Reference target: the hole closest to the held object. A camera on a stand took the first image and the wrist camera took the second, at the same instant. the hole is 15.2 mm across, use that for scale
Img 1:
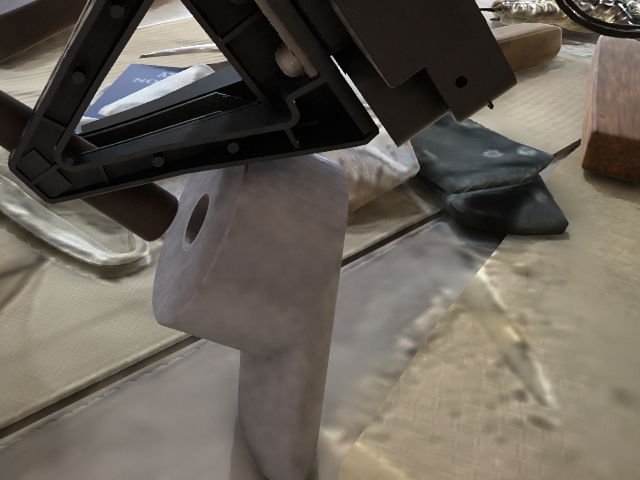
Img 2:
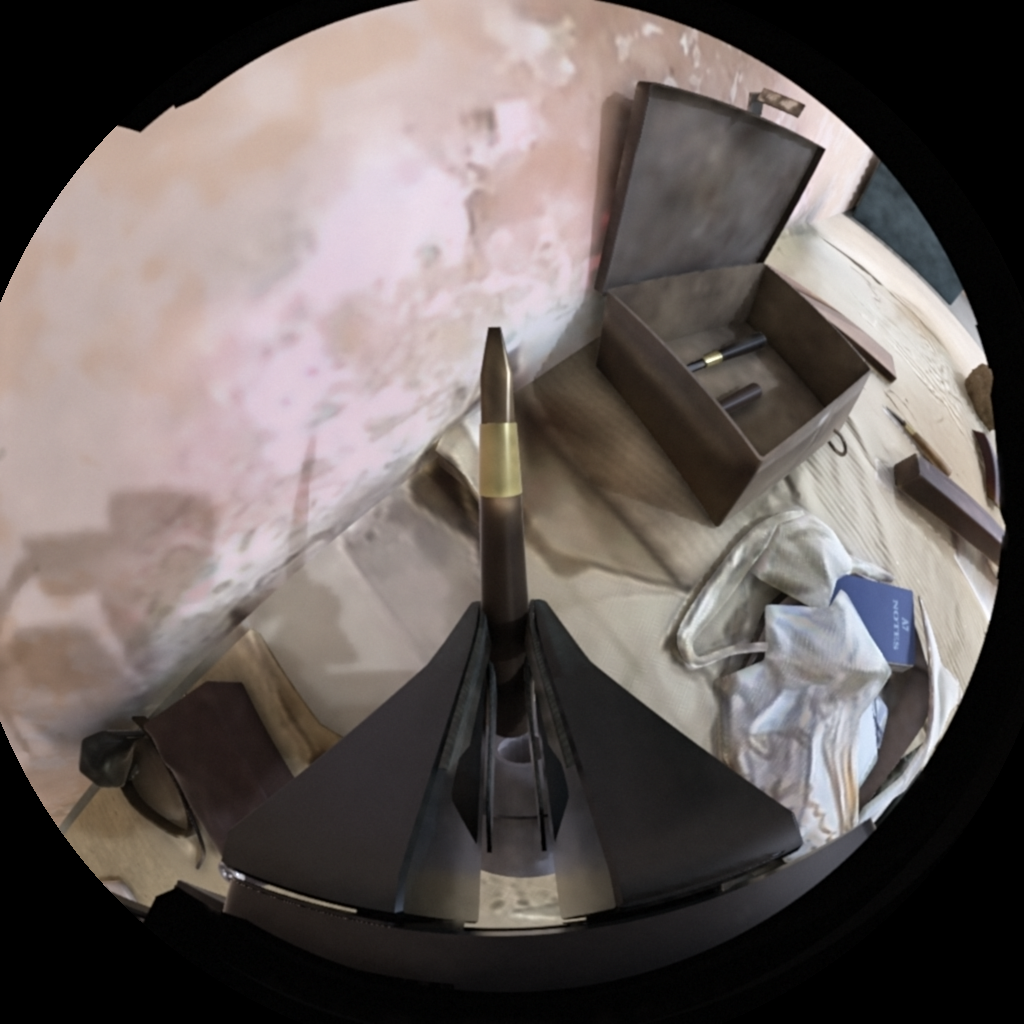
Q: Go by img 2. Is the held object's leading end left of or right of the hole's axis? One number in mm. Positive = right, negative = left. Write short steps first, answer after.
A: Leading end at (510, 724), hole at (523, 748)
Gap along the axis ≈ 8.3 mm
Pushed straight in, it lands at (511, 744)
Its miss has a component of 11.3 px left
Scale that way ≈ 3.25 px/mm
Offset = 11.3 / 3.25 = 3.5 mm
So: -3.5

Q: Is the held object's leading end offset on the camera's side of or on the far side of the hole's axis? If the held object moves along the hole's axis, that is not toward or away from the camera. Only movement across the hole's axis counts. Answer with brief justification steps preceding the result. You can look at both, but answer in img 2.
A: Img 2: leading end at (510, 724), hole at (523, 748)
Img 1: leading end at (165, 221), hole at (196, 219)
Let g be the gap along the axis, d the offset away from img 2's camera, and s the offset to the right in img 2
s ≈ -3.5 mm
In img 2 it looks 7.8 mm out along the axis: 0.78 g + 0.62 d + 0.01 s = 7.8
In img 1 it looks 3.5 mm across the axis (down is positive): 0.9 d - 0.45 s = 3.5
Solving: g = 8.3 mm, d = 2.1 mm
So: Far side

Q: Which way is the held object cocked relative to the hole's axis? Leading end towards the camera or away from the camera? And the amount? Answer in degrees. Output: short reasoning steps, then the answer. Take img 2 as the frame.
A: If it were straight, the held object would be seen about 55° from end-on
It's seen about 43° from end-on
Its rear end leans 55 - 43 = 12° towards the camera, so its leading end points away from the camera
So: 12° away
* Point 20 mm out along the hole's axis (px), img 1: (127, 192)
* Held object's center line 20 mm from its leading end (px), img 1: (100, 180)
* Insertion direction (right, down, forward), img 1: [0.85, 0.35, 0.41]
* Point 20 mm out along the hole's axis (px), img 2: (521, 695)
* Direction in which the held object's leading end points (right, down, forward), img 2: [0.03, 0.96, 0.26]
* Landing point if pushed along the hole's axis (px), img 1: (193, 232)

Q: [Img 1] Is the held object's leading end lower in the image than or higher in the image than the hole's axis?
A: Lower

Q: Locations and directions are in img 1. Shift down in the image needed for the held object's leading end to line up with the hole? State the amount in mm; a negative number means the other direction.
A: -3.5
